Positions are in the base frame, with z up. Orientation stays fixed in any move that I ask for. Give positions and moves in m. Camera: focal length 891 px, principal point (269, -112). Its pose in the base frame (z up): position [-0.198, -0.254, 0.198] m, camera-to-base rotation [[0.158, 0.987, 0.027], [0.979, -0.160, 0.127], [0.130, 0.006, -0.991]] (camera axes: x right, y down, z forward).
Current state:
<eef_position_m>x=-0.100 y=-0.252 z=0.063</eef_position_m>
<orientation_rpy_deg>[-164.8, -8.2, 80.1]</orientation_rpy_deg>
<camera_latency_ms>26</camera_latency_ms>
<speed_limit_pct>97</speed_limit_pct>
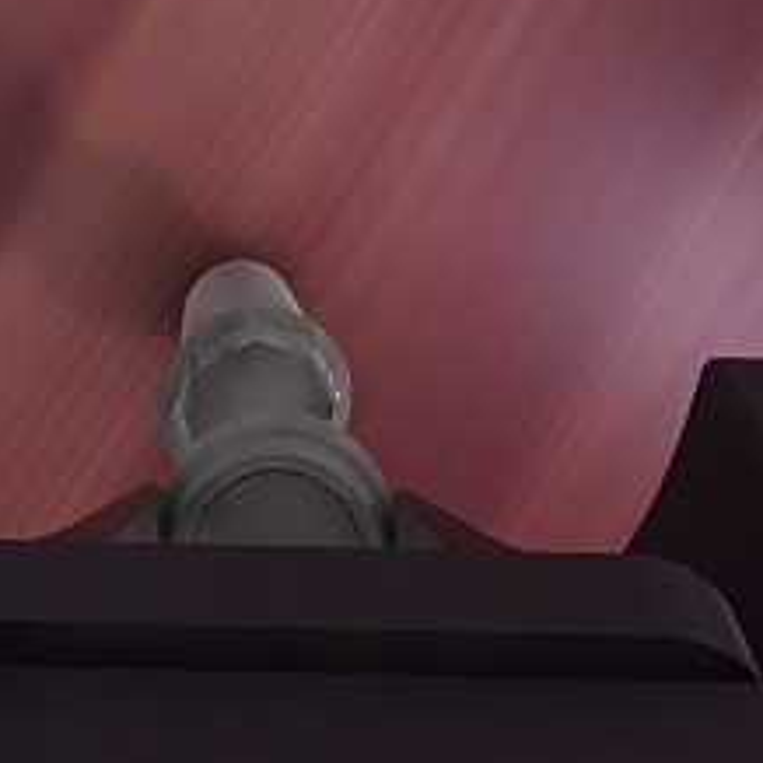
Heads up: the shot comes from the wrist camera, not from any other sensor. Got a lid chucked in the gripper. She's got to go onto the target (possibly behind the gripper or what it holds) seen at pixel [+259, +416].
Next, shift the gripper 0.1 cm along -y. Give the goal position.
x=-0.100 y=-0.253 z=0.063
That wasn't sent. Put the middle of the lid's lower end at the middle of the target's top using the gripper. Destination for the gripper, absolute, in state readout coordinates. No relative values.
x=-0.102 y=-0.251 z=0.037
